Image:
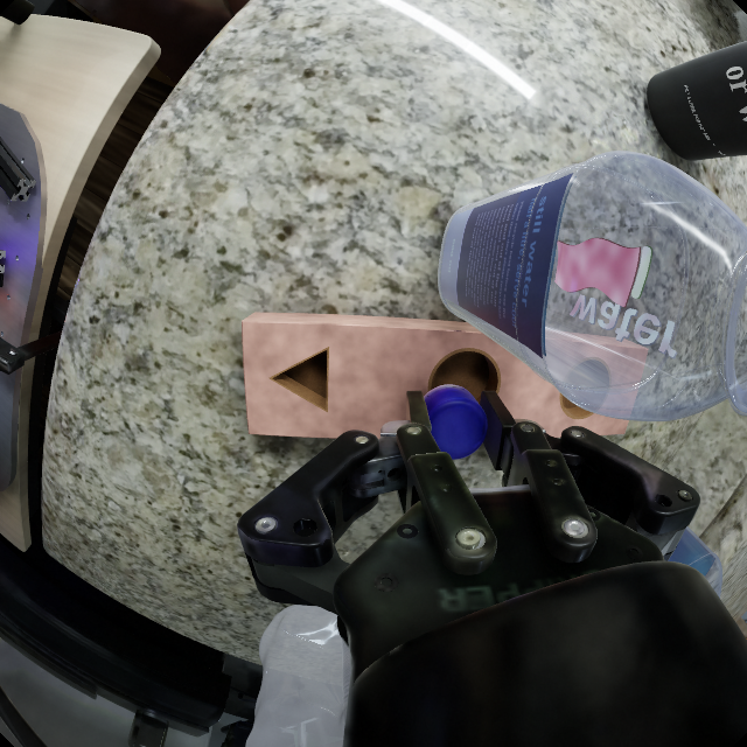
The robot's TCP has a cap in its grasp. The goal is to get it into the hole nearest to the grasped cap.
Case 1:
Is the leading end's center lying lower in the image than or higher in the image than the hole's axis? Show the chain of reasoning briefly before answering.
Leading end at (447, 414), hole at (465, 385)
Gap along the axis ≈ 9.5 mm
Pushed straight in, it lands at (442, 406)
Its miss has a component of 20.3 px toward the bottom of the picture
Scale that way ≈ 1.81 px/mm
Offset = 20.3 / 1.81 = 11.2 mm
=> lower

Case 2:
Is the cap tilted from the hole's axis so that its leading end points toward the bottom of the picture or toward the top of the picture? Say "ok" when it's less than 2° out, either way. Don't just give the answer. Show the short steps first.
Leading end at (447, 414)
20 mm back along its center line: (456, 430)
If it were straight, that would be at (458, 433)
The difference has a component of 3.4 px toward the top of the picture
At about 2.0 px/mm, that's 3.4 / 2.0 = 1.7 mm
Its tail end leans asin(1.7 / 20) = 5° that way, so its leading end points toward the bottom of the picture
=> down

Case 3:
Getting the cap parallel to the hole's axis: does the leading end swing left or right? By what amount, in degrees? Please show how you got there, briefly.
Leading end at (447, 414)
20 mm back along its center line: (456, 430)
If it were straight, that would be at (458, 433)
The difference has a component of 3.1 px left
At about 2.16 px/mm, that's 3.1 / 2.16 = 1.4 mm
Its tail end leans asin(1.4 / 20) = 4° that way, so its leading end points right
=> 4° left

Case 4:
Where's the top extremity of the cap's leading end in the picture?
(449, 384)

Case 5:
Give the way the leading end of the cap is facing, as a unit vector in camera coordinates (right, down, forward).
[0.01, -0.25, 0.97]

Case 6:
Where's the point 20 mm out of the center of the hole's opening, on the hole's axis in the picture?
(478, 401)
